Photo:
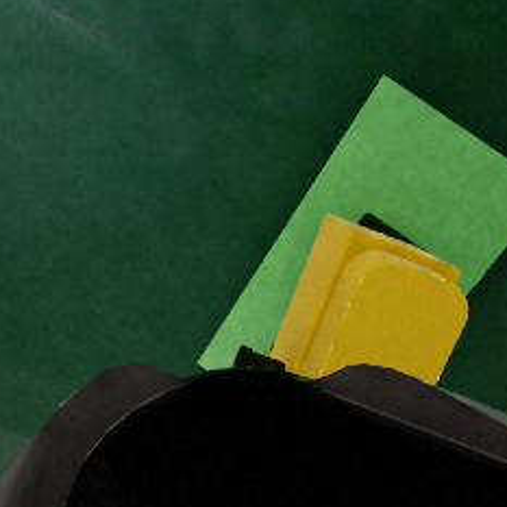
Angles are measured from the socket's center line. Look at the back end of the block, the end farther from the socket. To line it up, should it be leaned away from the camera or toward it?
Away
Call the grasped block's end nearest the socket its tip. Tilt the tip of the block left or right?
Right
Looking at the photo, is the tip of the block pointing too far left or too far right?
It's pointing too far left.
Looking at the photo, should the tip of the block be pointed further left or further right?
It should be pointed further right.
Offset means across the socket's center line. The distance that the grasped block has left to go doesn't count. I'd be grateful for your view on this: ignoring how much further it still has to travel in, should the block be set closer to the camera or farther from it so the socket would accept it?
farther
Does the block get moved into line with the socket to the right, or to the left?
right
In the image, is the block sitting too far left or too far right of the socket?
Left
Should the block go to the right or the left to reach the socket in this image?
The right
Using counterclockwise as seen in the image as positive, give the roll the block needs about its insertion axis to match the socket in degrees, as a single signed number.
-12
